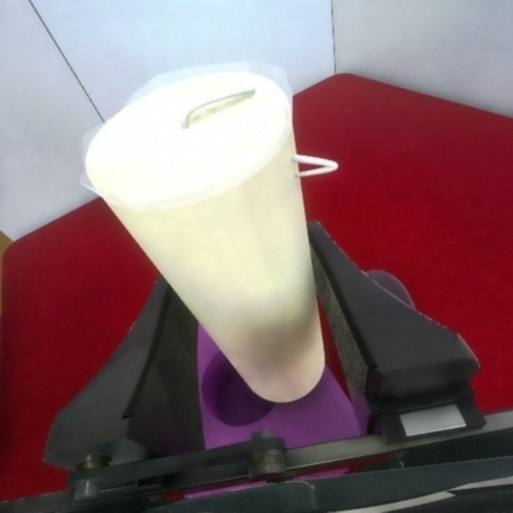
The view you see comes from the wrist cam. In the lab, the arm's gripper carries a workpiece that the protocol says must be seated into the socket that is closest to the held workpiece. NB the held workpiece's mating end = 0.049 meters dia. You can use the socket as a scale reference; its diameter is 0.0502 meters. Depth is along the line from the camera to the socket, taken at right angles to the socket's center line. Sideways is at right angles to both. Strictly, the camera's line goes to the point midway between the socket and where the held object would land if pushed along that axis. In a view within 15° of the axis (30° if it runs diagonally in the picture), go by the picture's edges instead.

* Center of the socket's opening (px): (241, 379)
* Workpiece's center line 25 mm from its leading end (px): (275, 341)
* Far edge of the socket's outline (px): (225, 346)
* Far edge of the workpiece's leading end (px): (262, 327)
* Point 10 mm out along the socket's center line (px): (237, 373)
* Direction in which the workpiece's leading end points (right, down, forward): [0.21, 0.61, 0.77]
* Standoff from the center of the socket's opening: 4.5 mm
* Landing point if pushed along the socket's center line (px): (283, 362)
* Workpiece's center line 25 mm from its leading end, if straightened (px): (274, 339)

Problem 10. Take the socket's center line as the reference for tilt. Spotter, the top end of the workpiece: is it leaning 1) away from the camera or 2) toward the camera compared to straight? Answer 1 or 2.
2
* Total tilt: 3.3°
